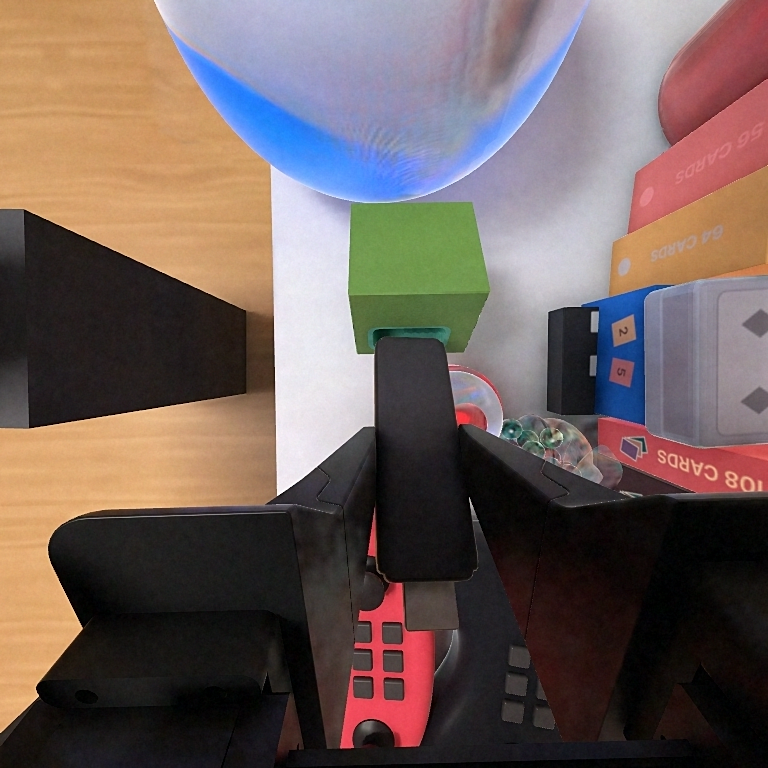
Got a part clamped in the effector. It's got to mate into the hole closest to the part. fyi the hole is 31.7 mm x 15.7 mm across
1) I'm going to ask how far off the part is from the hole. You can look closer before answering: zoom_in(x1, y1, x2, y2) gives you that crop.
zoom_in(210, 180, 600, 570)
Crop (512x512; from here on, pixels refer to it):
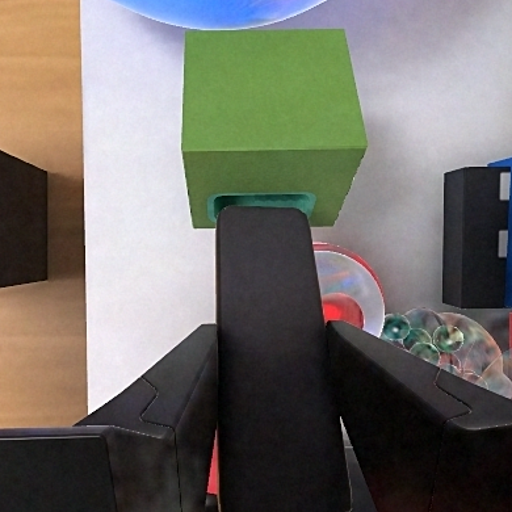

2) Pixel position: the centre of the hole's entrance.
[260, 208]

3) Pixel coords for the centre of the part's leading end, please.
[260, 214]

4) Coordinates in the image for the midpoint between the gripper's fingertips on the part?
[263, 341]

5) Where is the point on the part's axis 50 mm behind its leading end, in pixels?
[273, 372]

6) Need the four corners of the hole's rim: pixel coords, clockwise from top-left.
[212, 195], [311, 193], [303, 219], [214, 221]

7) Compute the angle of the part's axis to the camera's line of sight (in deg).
51°

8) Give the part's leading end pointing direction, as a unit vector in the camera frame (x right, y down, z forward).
[-0.02, -0.85, 0.53]

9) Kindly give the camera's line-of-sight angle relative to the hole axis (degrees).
57°

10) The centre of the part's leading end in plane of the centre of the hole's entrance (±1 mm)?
No

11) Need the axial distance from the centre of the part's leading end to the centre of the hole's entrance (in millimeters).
8.5 mm

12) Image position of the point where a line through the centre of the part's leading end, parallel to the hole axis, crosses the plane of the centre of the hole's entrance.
[259, 192]

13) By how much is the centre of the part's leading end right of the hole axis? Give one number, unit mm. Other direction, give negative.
-0.2

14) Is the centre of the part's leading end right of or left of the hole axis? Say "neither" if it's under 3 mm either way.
neither

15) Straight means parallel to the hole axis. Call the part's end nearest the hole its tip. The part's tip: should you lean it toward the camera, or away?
toward

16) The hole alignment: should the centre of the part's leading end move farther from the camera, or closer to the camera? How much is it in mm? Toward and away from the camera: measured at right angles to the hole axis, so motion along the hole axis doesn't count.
Farther, 9.4 mm

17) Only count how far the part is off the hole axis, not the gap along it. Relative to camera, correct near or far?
Far

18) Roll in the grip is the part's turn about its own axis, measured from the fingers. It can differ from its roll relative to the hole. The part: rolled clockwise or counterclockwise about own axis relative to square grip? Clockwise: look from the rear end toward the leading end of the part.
Clockwise

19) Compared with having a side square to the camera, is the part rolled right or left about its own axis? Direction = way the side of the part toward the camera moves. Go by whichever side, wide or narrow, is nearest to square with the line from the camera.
Right
